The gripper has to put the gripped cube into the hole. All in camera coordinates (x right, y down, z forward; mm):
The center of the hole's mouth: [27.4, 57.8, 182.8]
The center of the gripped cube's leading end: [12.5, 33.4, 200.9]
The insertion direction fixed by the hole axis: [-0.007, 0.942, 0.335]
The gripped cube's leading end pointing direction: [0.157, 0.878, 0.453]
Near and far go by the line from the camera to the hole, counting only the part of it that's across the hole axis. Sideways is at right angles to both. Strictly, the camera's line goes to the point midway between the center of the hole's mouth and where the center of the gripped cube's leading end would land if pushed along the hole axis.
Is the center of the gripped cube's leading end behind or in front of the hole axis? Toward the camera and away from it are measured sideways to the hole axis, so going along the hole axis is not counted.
behind
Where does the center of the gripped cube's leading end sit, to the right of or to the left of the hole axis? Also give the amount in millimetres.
18 mm left
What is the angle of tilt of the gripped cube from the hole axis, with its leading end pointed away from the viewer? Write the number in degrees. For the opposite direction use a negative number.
9
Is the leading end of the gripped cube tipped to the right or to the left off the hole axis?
right
